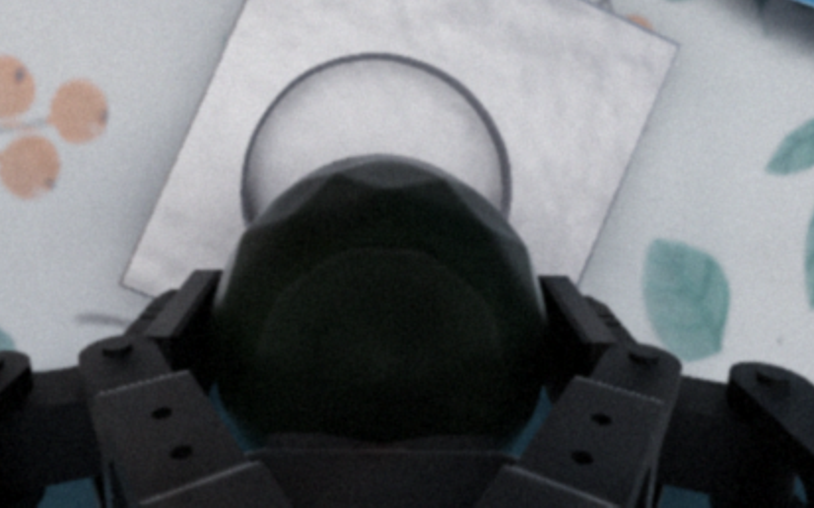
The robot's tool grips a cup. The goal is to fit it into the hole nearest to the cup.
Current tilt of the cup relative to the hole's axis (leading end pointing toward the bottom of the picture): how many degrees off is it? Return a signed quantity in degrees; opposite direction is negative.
-1.8

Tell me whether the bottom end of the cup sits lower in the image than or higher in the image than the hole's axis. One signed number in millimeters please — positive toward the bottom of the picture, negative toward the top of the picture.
29.0

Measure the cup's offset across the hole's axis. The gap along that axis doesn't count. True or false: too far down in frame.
True

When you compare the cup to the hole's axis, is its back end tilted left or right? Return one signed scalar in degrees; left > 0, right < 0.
4.4

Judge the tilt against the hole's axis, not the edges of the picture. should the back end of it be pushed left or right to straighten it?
right
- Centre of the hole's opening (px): (378, 189)
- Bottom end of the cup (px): (380, 291)
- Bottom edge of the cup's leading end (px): (380, 426)
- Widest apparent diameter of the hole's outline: 274 px
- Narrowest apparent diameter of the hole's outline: 269 px
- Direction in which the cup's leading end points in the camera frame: [-0.01, -0.05, 1.00]
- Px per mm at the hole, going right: 3.4
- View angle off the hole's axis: 4.4 degrees
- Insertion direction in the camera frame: [-0.09, -0.01, 1.00]
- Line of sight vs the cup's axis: 11.5 degrees
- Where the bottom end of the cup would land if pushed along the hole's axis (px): (378, 287)
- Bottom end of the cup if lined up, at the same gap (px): (379, 189)
